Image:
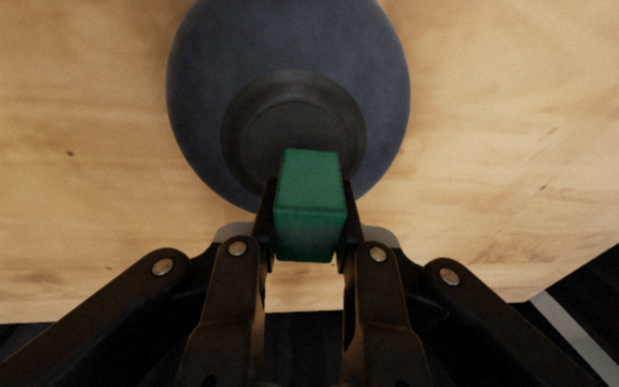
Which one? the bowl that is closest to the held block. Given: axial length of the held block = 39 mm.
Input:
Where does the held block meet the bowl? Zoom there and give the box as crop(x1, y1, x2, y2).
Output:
crop(140, 40, 430, 330)
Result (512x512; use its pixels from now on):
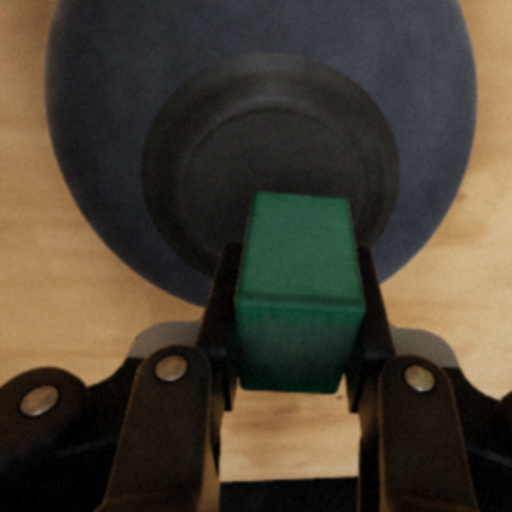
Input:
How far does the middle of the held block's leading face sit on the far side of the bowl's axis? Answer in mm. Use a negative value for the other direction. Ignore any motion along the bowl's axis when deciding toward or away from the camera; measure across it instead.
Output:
8
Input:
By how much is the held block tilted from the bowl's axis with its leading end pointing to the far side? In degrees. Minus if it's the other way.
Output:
-6.0
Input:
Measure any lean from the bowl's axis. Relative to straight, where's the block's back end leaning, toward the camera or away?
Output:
It's leaning away from the camera.
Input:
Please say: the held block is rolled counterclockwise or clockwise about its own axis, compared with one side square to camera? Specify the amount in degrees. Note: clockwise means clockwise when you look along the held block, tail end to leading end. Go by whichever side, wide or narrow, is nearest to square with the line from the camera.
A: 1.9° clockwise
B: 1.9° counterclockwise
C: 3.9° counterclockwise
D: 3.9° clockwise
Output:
D
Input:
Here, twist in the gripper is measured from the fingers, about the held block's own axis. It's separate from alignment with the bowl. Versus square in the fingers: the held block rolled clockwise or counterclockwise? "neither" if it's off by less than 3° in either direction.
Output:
neither
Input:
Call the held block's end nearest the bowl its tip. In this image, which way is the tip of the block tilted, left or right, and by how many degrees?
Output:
Right, 5.4 degrees
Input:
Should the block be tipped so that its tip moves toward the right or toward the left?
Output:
Its tip should move toward the left.
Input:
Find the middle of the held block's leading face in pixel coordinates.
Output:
(296, 243)
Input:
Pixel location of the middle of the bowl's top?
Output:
(274, 201)
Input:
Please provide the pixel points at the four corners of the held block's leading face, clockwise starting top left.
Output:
(252, 187), (349, 195), (329, 286), (253, 281)
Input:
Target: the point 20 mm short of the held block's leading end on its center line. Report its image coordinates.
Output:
(295, 293)
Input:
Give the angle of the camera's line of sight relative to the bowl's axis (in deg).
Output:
27.6
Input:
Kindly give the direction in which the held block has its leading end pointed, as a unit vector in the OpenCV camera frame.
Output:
[0.01, -0.70, 0.71]
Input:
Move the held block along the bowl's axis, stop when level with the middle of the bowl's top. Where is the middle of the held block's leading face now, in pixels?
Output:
(293, 222)
